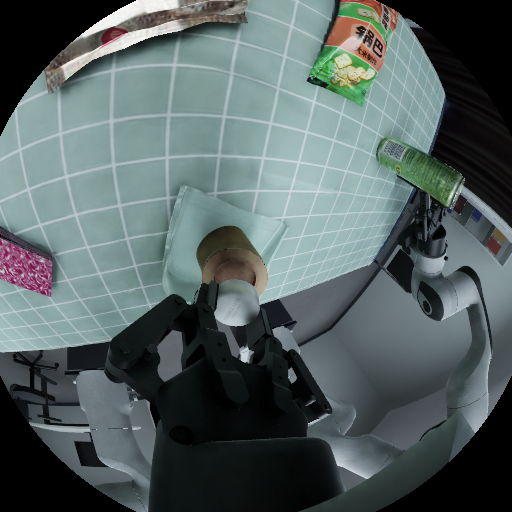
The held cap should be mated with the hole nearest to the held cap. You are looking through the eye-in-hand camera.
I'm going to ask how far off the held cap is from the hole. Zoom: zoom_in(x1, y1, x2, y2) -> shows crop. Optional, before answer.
zoom_in(190, 250, 290, 350)
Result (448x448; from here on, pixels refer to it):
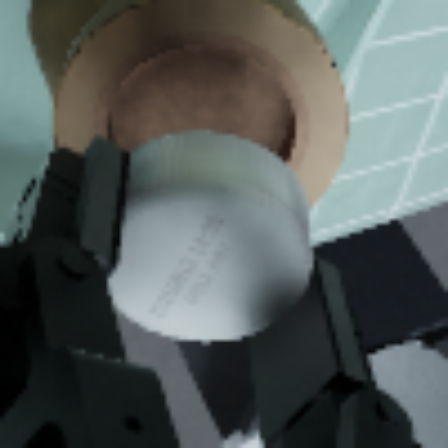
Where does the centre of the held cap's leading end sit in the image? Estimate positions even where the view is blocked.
[204, 216]
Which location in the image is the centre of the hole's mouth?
[201, 133]
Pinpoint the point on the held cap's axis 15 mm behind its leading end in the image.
[200, 268]
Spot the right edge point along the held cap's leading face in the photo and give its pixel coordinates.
[310, 216]
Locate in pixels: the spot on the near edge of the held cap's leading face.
[199, 129]
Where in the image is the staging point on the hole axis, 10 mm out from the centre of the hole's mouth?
[202, 155]
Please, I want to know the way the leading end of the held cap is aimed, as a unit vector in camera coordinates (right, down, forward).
[-0.03, -0.46, 0.89]
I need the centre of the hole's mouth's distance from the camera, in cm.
19.6 cm
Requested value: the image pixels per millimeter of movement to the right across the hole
4.5
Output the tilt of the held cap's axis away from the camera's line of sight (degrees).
40.2°
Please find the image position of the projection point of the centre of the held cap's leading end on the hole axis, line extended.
[204, 203]
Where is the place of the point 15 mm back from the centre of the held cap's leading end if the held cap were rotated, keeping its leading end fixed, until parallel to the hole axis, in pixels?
[206, 261]
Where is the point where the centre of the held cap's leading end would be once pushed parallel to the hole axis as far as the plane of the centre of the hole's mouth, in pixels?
[201, 145]
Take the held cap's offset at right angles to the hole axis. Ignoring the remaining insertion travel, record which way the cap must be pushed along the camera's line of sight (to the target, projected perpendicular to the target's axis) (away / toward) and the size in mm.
Toward, 3 mm
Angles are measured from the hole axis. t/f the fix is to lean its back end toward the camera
true
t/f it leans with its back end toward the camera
false
